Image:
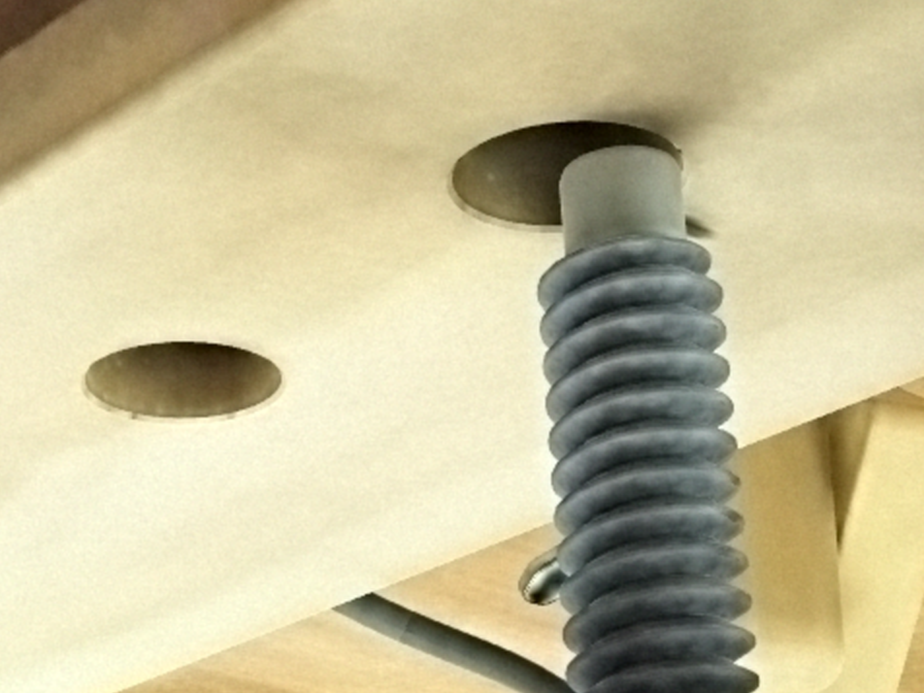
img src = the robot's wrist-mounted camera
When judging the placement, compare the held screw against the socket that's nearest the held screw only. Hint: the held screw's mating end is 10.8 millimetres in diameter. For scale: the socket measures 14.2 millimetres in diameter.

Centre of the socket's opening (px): (567, 178)
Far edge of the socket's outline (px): (570, 229)
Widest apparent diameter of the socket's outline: 231 px
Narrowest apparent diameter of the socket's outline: 106 px
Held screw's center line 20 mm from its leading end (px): (644, 475)
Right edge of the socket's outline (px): (684, 169)
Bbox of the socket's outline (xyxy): [453, 122, 683, 230]
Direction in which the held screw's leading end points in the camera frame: [-0.03, -0.95, 0.30]
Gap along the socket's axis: 1.9 mm
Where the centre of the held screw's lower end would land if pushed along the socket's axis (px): (617, 140)
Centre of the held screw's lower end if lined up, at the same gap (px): (568, 205)
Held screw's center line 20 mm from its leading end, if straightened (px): (636, 473)
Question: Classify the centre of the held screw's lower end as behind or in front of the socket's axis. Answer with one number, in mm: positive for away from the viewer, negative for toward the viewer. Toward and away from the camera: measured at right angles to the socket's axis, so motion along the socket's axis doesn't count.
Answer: -4.5
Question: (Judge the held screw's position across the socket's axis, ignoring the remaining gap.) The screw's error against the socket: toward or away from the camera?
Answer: Toward
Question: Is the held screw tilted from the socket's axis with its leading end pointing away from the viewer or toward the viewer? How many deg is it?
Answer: 1 degree toward
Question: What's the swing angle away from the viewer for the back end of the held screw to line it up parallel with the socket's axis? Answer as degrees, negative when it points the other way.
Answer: -1
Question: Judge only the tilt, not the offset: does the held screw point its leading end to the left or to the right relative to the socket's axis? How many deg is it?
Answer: 1 degree left
